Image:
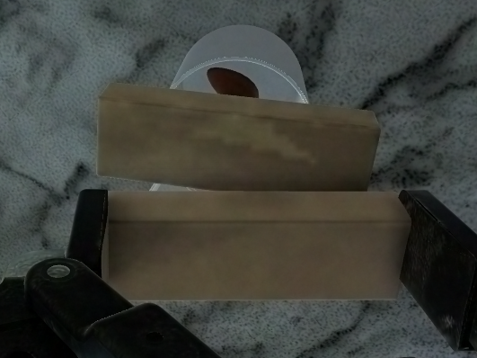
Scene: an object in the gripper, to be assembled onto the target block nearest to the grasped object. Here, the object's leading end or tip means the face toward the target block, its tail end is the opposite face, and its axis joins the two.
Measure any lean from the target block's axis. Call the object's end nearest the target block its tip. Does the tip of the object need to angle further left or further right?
Further right

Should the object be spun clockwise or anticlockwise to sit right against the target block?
clockwise

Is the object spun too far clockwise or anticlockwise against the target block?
anticlockwise

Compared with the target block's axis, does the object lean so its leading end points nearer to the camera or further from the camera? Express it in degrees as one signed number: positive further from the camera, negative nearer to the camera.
-3

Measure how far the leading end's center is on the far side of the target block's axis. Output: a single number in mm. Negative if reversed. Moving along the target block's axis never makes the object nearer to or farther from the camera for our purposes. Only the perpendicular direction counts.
15.3

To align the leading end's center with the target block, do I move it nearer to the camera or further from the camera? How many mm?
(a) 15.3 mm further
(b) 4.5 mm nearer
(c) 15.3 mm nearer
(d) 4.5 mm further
c
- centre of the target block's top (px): [230, 154]
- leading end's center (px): [246, 230]
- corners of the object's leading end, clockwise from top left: [102, 189], [396, 190], [379, 267], [103, 267]
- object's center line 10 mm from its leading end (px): [253, 252]
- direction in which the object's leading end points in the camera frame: [-0.04, -0.46, 0.89]
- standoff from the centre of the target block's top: 13.2 mm
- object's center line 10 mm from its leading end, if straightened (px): [245, 250]
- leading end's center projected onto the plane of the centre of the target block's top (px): [248, 206]
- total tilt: 12°
